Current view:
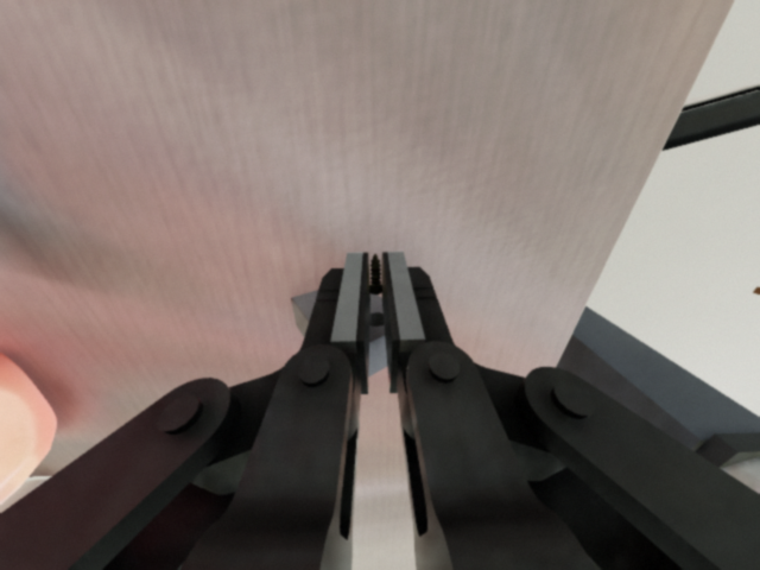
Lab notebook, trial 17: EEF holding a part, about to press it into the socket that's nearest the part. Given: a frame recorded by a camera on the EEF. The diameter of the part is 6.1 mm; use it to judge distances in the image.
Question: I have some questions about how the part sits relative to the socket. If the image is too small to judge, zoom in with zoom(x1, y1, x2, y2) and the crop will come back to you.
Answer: zoom(310, 220, 450, 360)
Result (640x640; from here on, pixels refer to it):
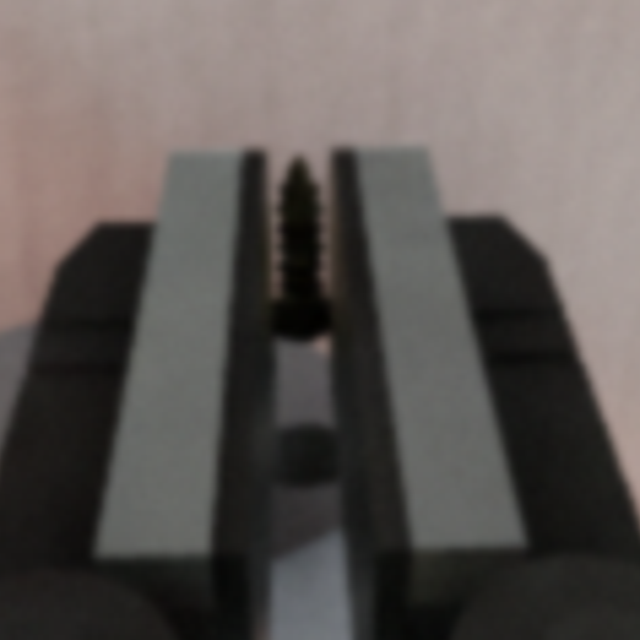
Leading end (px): (302, 328)
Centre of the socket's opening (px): (305, 454)
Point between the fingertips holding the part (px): (302, 310)
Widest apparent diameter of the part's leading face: 78 px
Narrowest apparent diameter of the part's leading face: 42 px
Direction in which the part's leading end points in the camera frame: [0.01, 0.86, 0.51]
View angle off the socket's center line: 55°
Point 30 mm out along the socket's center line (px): (303, 135)
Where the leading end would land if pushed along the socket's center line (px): (303, 491)
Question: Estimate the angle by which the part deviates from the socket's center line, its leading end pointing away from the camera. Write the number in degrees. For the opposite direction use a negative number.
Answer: +4
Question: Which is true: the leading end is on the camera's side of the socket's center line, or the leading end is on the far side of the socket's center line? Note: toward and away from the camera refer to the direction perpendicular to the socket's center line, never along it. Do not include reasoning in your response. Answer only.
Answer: Camera's side
